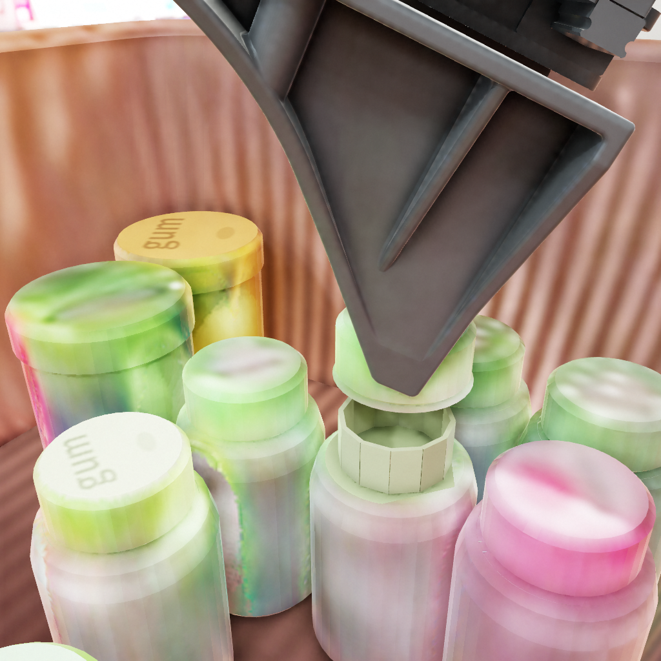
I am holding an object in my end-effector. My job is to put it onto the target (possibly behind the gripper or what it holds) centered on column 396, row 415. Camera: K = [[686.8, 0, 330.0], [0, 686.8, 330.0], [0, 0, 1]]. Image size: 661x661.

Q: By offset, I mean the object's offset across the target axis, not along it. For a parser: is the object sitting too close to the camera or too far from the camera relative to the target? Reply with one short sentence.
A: It is too far from the camera.
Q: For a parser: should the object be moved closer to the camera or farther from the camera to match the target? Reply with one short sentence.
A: It should be moved closer to the camera.
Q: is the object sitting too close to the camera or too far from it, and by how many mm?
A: too far from the camera, 9.2 mm
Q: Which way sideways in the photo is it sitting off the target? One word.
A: right
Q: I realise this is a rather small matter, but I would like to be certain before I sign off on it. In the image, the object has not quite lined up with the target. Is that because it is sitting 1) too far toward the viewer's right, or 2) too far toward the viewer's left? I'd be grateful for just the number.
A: 1
